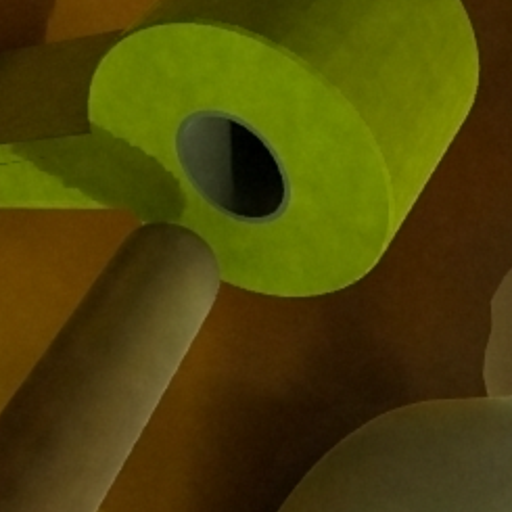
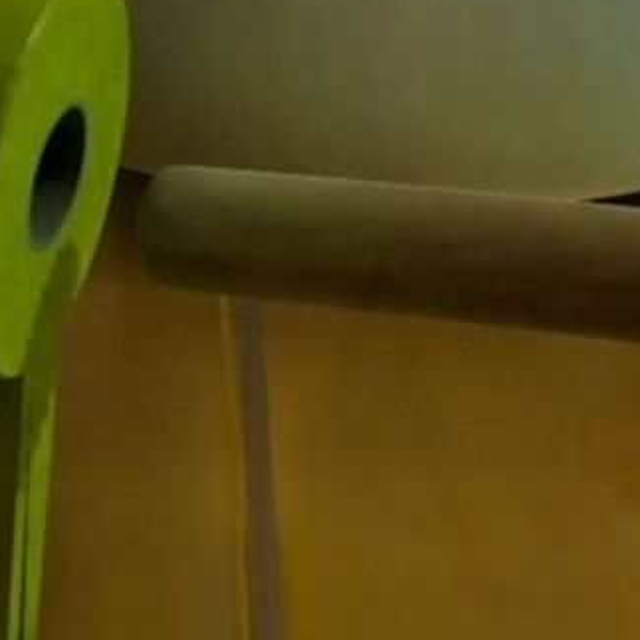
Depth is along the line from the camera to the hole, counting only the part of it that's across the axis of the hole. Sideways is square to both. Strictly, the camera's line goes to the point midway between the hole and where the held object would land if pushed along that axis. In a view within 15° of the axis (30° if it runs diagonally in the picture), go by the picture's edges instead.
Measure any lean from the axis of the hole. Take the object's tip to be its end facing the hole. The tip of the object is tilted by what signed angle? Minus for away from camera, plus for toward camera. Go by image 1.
-11.1°
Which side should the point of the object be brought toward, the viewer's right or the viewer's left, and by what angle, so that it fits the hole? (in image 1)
The viewer's right, 3.8°
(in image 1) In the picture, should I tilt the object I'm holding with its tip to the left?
No
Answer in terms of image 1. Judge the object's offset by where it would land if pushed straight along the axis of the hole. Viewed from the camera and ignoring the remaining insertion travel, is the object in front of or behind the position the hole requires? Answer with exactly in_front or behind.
behind
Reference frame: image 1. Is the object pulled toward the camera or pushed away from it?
pushed
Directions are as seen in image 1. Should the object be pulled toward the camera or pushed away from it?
pulled
